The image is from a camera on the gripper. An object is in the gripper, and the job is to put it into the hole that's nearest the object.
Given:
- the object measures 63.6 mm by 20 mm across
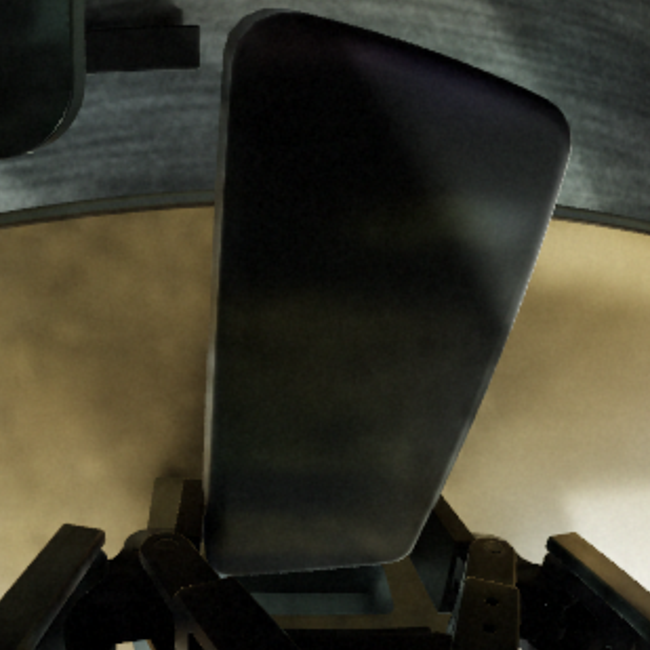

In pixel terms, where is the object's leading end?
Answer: [304, 546]

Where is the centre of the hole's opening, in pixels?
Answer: [294, 587]

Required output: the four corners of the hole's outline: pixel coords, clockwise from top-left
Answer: [195, 558], [382, 561], [396, 613], [192, 613]

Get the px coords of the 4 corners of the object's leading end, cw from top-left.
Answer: [215, 527], [380, 517], [394, 565], [219, 579]

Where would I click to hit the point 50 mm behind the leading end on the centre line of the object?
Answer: [333, 434]

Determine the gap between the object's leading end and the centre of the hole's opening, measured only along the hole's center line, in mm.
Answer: 20.6 mm

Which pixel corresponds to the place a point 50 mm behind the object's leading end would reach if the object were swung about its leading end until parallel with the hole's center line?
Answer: [329, 410]

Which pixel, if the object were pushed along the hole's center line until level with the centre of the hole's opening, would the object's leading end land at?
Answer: [296, 588]

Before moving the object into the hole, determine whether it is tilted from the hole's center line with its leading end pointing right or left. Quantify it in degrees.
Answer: left, 2 degrees

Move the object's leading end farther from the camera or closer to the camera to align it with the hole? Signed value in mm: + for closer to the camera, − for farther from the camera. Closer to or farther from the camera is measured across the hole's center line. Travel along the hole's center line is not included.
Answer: -0.4

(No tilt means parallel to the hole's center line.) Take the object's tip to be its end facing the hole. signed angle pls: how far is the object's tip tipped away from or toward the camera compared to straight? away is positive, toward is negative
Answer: +11°

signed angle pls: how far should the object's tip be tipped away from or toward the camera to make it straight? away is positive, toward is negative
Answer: -11°

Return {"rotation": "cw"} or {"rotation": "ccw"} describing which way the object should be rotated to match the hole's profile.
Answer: {"rotation": "cw"}
